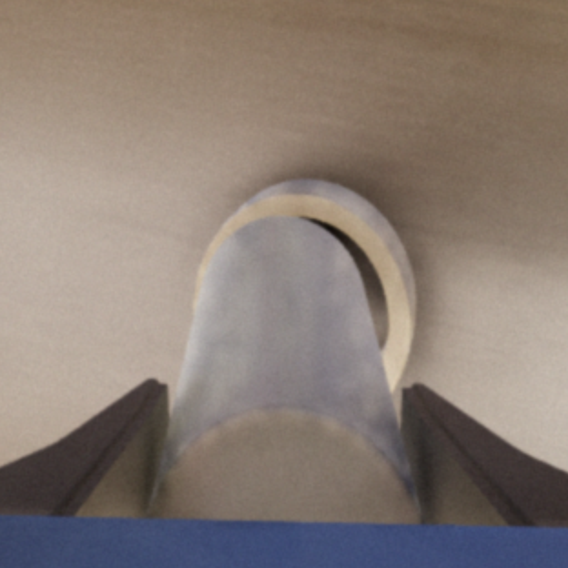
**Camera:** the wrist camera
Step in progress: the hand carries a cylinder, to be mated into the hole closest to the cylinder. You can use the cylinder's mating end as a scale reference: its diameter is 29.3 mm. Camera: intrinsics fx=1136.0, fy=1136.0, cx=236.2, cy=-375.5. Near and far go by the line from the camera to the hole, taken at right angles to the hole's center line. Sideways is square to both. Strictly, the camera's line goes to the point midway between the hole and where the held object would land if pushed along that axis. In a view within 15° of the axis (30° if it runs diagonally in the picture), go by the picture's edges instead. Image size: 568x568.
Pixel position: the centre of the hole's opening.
(299, 314)
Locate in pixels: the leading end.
(282, 306)
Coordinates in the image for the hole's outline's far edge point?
(253, 396)
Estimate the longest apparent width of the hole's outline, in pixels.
199
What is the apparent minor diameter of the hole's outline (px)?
172
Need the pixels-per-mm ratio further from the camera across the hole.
5.7
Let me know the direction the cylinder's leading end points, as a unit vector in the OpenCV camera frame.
[0.03, 0.27, 0.96]
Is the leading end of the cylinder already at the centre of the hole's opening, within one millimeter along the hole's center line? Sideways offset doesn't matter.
no
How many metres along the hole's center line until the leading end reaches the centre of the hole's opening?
0.0125 m
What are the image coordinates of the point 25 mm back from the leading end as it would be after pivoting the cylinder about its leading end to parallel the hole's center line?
(254, 354)
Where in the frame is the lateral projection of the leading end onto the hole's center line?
(288, 335)
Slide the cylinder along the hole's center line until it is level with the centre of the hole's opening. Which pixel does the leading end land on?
(294, 286)
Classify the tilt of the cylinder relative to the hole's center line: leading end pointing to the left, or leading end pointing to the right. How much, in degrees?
8.9° left
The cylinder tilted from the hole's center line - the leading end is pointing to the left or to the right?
left
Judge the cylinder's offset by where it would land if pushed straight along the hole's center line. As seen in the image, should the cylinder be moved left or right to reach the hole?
Right
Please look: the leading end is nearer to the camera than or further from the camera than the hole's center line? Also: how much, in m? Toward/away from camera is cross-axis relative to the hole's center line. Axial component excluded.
0.0033 m nearer
